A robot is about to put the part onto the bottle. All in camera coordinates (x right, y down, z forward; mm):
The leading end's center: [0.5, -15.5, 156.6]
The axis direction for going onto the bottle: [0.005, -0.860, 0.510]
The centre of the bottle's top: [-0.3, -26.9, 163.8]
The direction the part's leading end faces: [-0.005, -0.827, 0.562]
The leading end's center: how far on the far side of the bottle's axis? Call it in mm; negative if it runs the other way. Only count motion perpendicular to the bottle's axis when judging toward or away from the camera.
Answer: 0

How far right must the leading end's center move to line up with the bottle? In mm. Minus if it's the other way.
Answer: -1

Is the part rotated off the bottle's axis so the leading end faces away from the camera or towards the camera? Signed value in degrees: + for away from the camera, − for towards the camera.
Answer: 3.5
